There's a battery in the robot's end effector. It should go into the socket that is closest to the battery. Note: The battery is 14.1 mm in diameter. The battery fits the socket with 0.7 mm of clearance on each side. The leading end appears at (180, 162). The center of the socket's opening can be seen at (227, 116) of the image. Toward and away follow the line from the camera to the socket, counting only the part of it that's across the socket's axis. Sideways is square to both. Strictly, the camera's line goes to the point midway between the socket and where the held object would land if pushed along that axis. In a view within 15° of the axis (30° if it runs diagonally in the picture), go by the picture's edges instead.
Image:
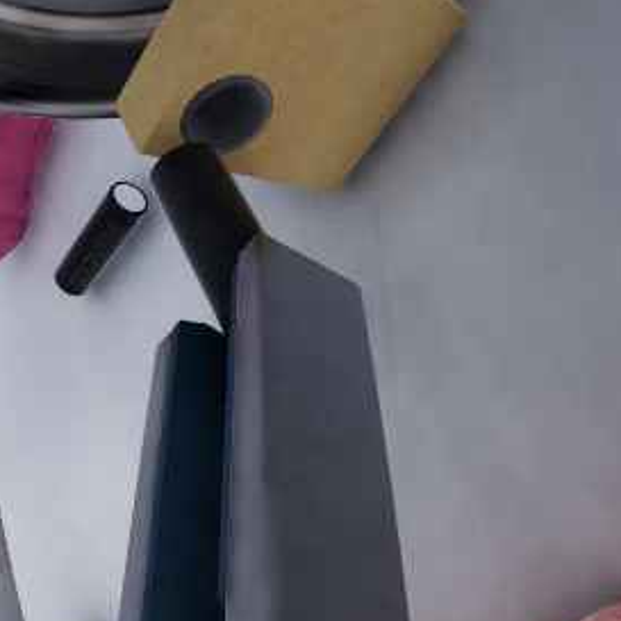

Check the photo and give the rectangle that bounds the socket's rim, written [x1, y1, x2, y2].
[188, 81, 265, 149]

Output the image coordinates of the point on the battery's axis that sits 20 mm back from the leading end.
(225, 245)

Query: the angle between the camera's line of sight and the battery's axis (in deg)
54.4°

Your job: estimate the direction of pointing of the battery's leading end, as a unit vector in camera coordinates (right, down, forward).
[-0.42, -0.78, 0.46]

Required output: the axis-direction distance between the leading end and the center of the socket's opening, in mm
1.9 mm

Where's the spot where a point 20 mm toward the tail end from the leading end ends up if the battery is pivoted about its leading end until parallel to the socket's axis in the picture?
(219, 237)

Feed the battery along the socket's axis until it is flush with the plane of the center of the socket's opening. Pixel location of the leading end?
(177, 155)

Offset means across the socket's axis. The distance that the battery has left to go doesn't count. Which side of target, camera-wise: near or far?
Far.

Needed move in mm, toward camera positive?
2.3 mm

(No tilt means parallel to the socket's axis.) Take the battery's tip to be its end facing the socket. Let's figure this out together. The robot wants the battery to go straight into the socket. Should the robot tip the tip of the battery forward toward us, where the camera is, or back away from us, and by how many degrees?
Back away from us, 8.6 degrees.

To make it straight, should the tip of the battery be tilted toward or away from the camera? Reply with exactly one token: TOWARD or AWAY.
AWAY

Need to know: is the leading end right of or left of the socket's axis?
left

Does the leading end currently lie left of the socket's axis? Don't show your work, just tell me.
yes

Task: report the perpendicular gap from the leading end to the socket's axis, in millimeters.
12.1 mm
